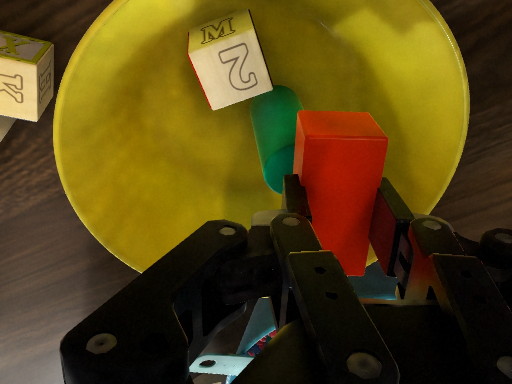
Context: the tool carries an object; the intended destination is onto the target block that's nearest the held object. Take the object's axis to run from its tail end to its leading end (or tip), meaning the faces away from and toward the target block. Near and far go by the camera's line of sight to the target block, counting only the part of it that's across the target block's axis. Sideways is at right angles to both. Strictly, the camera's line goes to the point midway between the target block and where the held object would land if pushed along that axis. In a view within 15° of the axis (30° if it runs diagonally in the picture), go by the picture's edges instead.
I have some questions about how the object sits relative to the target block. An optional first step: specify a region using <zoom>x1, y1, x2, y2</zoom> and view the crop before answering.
<zoom>210, 70, 410, 270</zoom>
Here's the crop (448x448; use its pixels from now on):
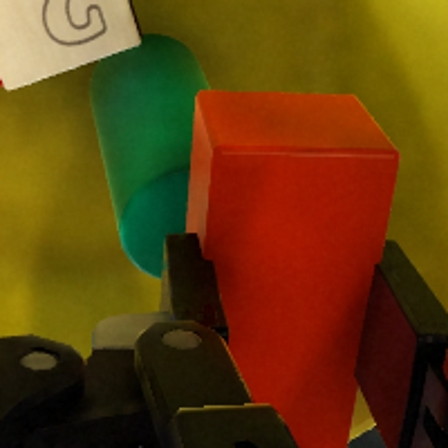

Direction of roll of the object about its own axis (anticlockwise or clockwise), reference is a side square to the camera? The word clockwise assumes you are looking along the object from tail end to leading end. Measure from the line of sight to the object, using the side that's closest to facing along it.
clockwise

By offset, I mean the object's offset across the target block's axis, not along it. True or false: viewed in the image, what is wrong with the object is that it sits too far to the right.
True

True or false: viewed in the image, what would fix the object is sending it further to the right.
False

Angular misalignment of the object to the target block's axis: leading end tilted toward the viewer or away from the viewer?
away
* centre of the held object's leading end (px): x=258, y=241
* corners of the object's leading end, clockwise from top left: x=195, y=88, x=356, y=92, x=313, y=373, x=174, y=369
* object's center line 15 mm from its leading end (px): x=270, y=277
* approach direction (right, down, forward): [-0.11, -0.61, 0.79]
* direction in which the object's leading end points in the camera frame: [0.00, -0.47, 0.89]
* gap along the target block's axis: 8.2 mm
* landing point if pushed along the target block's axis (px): x=249, y=217
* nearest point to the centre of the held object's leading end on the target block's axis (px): x=198, y=252
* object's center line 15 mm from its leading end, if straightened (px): x=278, y=289
